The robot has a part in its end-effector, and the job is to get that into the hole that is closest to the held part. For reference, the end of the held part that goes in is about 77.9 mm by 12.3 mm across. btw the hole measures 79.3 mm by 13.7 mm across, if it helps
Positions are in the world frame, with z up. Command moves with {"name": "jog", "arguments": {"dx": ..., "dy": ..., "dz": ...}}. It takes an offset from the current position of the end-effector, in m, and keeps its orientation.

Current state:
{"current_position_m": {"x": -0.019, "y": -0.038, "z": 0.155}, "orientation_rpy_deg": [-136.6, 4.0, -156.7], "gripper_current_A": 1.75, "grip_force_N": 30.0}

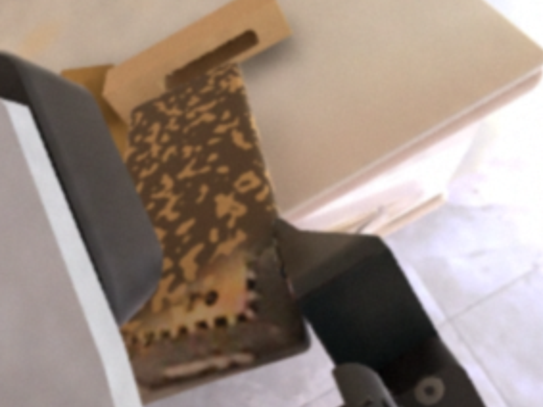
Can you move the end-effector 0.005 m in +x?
{"name": "jog", "arguments": {"dx": 0.005, "dy": 0.000, "dz": 0.000}}
